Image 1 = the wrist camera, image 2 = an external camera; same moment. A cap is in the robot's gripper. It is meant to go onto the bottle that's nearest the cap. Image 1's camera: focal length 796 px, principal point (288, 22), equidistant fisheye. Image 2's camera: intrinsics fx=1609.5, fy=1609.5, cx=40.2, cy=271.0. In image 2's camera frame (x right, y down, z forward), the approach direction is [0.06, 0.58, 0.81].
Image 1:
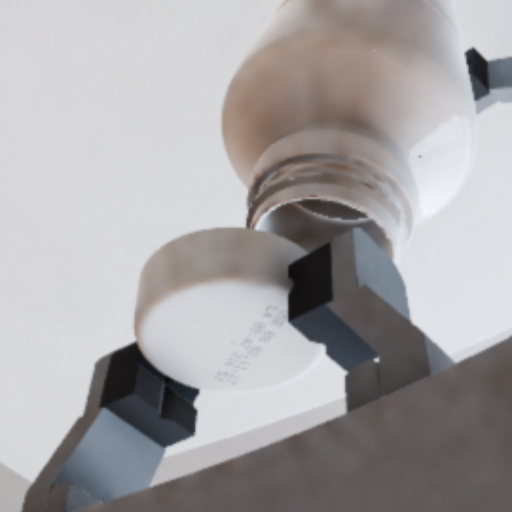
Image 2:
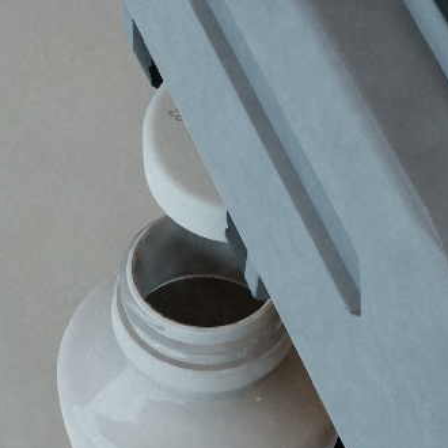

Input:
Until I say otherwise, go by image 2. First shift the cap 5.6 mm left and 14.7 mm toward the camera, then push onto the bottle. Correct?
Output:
Not yet. Tilt the cap's rear end 13° away from the camera, pivoting on its leading end. Then make that move, and guide it straight on.
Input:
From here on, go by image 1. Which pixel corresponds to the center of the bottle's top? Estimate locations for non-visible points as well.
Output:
(322, 250)
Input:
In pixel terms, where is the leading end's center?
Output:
(233, 293)
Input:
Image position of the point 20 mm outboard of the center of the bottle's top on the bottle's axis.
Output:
(306, 320)
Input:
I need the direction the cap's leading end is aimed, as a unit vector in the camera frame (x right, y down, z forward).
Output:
[-0.03, -0.48, 0.88]
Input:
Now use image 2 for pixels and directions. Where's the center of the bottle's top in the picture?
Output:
(206, 266)
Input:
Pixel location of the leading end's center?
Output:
(238, 157)
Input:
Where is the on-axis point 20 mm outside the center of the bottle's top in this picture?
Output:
(208, 207)
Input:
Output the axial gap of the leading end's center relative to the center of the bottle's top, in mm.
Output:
18.0 mm
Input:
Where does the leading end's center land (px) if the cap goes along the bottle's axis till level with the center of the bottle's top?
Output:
(235, 212)
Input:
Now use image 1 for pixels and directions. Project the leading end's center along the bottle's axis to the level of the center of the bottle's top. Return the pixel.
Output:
(253, 232)
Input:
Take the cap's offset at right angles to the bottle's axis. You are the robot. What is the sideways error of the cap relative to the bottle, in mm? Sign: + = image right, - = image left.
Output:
-15.7 mm
